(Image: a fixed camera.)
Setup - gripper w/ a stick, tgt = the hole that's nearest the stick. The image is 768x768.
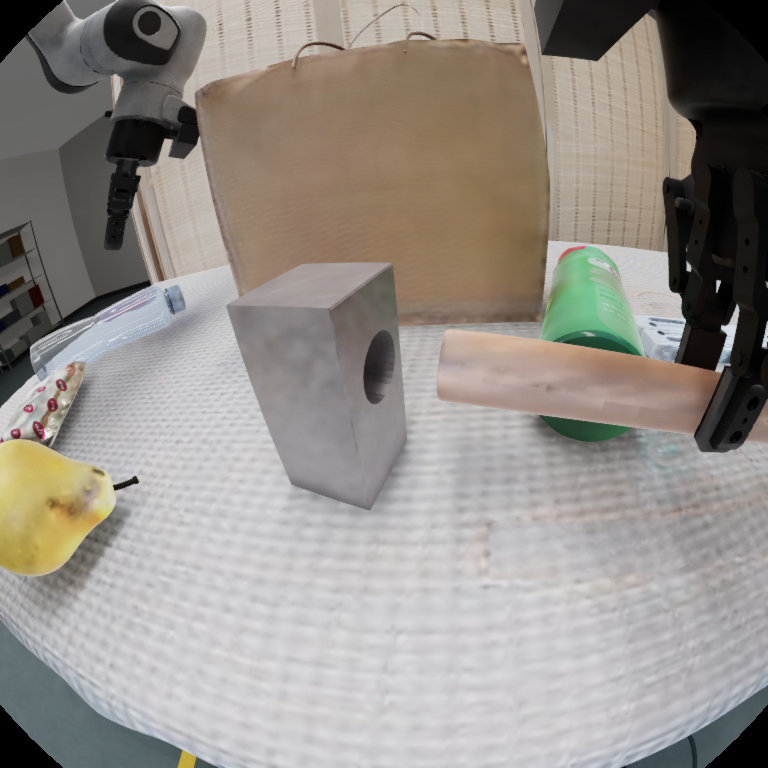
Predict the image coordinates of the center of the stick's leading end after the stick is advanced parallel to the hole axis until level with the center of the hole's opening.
[389, 357]

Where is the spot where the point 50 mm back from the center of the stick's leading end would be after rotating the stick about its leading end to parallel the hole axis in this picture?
[565, 382]

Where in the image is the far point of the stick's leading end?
[445, 365]

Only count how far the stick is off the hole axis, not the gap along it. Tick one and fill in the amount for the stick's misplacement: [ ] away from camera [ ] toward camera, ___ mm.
Away from camera, 8 mm

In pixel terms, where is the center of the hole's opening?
[380, 367]

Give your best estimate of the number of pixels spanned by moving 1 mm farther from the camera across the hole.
1.0

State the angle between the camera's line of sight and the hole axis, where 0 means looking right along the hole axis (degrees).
67°

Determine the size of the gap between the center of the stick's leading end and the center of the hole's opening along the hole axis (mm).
23 mm

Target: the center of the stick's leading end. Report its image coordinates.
[441, 364]

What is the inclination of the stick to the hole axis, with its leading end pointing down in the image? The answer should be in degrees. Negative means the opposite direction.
1

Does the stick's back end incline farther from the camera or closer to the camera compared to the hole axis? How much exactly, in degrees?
farther, 7°

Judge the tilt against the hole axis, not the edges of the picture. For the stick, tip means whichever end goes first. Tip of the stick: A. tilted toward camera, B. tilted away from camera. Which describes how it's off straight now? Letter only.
A

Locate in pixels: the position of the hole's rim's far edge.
[393, 368]
